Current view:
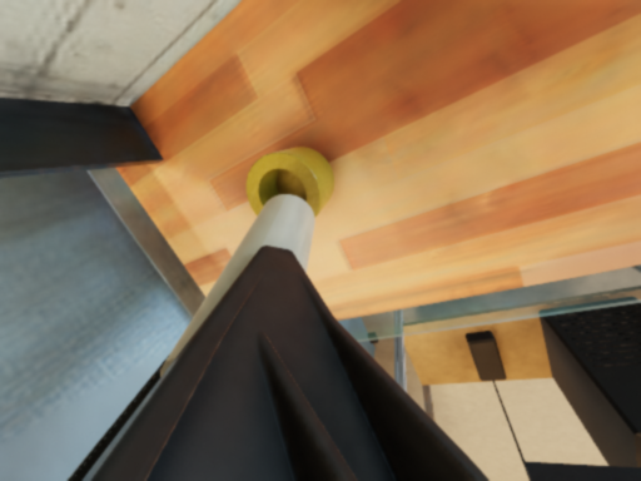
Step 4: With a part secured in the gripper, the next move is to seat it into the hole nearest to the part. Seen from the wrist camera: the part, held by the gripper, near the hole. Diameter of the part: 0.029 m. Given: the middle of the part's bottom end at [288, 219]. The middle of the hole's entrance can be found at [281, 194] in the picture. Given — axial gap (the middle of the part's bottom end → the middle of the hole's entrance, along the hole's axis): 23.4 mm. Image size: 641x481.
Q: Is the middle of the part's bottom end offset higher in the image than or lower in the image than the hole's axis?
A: Lower
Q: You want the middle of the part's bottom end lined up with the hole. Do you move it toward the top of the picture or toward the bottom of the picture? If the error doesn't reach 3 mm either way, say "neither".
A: Up
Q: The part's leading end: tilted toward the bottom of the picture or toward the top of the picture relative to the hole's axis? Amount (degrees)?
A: 6° up
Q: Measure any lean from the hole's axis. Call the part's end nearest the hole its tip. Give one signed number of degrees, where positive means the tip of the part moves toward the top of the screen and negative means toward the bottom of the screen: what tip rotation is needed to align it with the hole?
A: -6
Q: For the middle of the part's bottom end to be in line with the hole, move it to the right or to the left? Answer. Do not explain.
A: Left
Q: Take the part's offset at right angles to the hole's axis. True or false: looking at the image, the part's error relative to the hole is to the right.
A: True
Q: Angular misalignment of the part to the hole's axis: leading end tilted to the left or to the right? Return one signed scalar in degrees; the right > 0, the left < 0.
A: -11
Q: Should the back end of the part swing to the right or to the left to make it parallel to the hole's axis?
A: Left
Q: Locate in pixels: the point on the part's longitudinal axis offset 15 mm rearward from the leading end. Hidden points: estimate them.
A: [283, 233]
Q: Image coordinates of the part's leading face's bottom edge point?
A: [290, 241]
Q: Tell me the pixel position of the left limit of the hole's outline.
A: [258, 193]
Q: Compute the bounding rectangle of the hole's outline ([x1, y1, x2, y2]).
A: [258, 168, 306, 219]
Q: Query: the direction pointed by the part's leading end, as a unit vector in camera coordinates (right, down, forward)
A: [0.06, -0.53, 0.85]
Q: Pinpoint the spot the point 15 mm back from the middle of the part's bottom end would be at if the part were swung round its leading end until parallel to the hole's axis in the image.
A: [276, 229]
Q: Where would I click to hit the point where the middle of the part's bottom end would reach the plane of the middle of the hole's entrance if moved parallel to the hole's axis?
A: [302, 206]
